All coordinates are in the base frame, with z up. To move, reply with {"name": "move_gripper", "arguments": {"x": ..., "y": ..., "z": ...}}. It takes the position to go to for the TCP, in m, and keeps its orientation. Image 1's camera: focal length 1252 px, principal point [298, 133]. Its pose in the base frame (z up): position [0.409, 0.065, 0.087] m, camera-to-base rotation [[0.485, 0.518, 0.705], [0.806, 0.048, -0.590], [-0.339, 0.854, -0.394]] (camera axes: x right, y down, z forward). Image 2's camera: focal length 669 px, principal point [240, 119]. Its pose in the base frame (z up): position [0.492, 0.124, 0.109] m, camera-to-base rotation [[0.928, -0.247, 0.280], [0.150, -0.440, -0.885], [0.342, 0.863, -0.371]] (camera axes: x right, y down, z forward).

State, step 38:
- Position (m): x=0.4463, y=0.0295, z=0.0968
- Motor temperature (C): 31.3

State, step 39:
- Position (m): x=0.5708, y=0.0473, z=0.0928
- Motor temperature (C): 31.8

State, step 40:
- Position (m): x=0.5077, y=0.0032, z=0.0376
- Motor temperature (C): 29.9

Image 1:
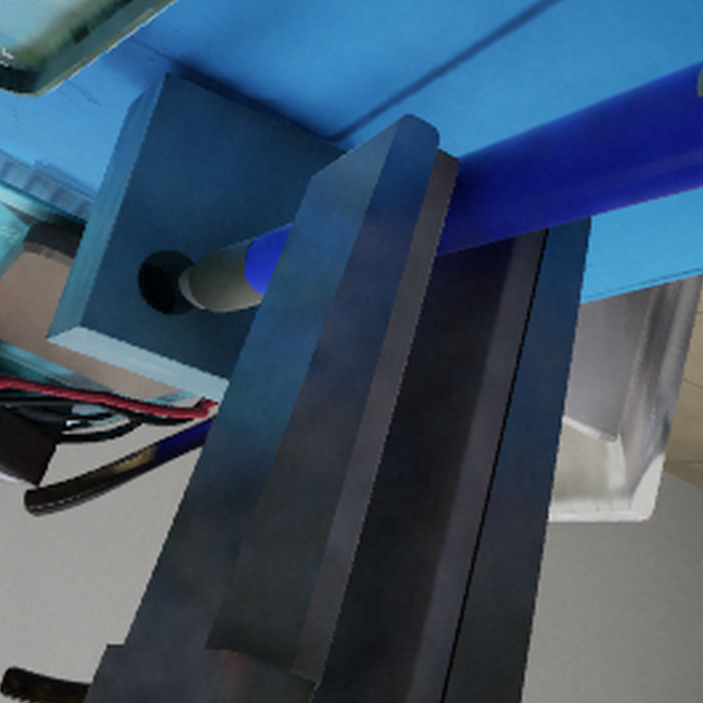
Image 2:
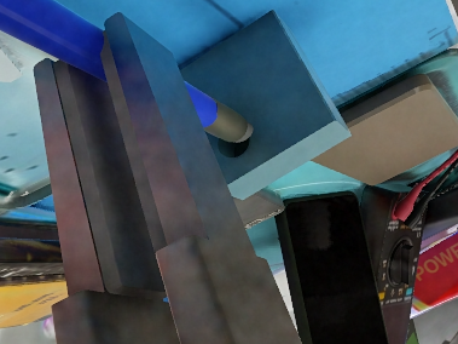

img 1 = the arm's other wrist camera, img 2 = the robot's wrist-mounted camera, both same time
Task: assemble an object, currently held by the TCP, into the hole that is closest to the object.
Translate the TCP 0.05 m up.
{"name": "move_gripper", "arguments": {"x": 0.5077, "y": 0.0032, "z": 0.0876}}
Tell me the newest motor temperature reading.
29.9 C
